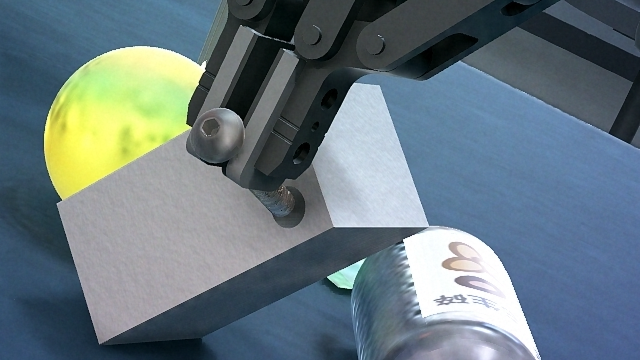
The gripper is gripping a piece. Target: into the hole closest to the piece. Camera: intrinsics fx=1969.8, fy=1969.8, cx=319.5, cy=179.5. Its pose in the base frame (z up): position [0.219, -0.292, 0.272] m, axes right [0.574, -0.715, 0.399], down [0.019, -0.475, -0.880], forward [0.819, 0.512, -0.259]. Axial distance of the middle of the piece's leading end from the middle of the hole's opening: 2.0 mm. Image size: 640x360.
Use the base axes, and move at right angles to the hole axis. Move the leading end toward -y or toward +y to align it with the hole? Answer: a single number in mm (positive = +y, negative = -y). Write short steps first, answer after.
Move toward the bottom of the picture ≈ 0.6 mm, along [0.00, -0.47, -0.88]
Move further from the camera ≈ -0.4 mm, along [0.00, 0.88, -0.47]
y: 0.6 × -0.47 + -0.4 × 0.88 = -0.6 mm
So: -0.6
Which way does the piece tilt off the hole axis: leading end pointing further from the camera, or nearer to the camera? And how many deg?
further, 14 deg
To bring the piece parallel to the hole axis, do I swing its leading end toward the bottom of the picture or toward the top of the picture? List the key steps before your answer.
Leading end at (282, 205)
50 mm back along its center line: (216, 134)
If it were straight, that would be at (170, 203)
The difference has a component of 69.5 px toward the top of the picture
At about 3.83 px/mm, that's 69.5 / 3.83 = 18.1 mm
Its tail end leans asin(18.1 / 50) = 21° that way, so its leading end points toward the bottom of the picture
So: up
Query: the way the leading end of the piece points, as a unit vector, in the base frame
[0.90, 0.03, -0.43]
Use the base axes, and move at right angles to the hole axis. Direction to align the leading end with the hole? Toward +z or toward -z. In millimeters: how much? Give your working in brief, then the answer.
Move toward the bottom of the picture ≈ 0.6 mm, along [0.00, -0.47, -0.88]
Move further from the camera ≈ -0.4 mm, along [0.00, 0.88, -0.47]
z: 0.6 × -0.88 + -0.4 × -0.47 = -0.3 mm
So: -z, 0.3 mm
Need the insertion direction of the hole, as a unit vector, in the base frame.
[1.00, 0.00, 0.00]
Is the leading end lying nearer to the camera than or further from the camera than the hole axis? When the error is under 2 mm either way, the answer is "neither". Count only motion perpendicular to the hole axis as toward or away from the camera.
neither
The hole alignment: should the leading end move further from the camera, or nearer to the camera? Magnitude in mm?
nearer, 0.4 mm
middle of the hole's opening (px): (288, 207)
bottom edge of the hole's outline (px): (287, 228)
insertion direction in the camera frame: [0.57, 0.02, 0.82]
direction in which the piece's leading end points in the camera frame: [0.33, 0.38, 0.87]
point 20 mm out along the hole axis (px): (245, 206)
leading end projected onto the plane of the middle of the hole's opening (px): (287, 205)
